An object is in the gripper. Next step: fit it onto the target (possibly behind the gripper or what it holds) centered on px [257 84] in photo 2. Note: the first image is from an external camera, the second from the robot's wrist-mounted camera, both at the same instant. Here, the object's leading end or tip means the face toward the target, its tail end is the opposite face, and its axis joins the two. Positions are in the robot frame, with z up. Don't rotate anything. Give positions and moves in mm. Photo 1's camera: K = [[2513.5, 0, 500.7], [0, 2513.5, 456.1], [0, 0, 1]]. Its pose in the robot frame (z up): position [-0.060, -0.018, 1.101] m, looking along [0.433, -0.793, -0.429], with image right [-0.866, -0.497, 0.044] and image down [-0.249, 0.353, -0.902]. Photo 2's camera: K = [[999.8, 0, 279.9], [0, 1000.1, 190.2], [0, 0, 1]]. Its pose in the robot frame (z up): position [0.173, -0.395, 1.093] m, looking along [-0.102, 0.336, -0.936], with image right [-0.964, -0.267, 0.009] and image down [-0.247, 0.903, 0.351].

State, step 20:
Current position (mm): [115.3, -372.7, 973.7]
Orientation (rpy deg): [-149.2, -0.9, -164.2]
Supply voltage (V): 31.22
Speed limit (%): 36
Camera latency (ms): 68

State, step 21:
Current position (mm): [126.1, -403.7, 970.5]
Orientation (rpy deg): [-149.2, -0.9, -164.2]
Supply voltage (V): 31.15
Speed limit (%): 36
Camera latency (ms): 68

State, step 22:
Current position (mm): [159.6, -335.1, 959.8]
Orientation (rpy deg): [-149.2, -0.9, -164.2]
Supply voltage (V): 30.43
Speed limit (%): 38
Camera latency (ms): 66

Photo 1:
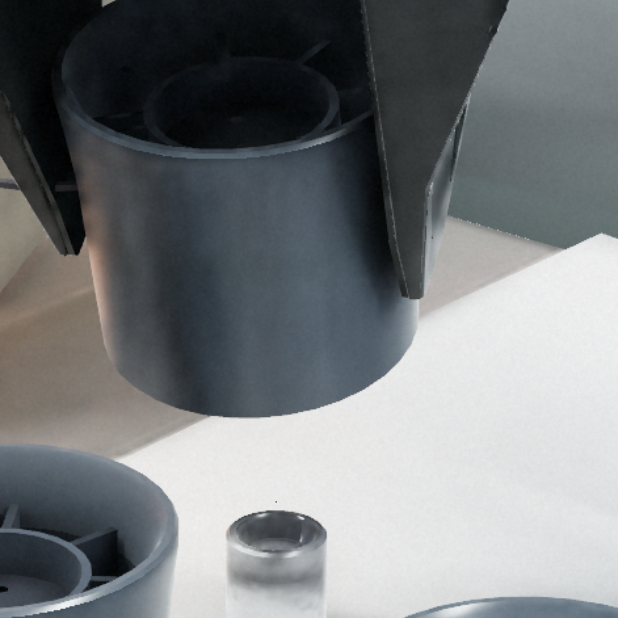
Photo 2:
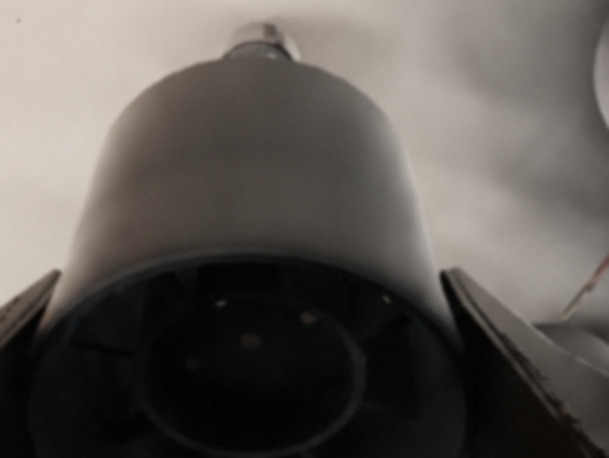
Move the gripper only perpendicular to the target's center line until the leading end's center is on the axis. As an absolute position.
[161.6, -342.9, 959.8]
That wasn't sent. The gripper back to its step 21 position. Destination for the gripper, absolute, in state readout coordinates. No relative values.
[126.1, -403.7, 970.5]
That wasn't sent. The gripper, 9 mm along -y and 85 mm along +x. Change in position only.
[85.0, -9.0, 0.0]
